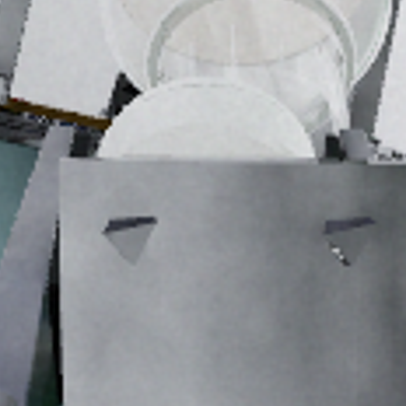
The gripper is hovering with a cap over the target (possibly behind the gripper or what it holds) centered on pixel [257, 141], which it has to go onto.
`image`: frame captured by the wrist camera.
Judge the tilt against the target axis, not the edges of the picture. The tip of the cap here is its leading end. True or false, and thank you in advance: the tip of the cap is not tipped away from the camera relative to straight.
False
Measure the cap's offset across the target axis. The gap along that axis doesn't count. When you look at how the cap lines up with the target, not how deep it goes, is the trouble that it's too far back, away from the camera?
Yes
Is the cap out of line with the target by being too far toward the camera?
No
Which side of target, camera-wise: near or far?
Far.
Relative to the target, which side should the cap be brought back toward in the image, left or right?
Right
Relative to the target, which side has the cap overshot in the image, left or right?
Left
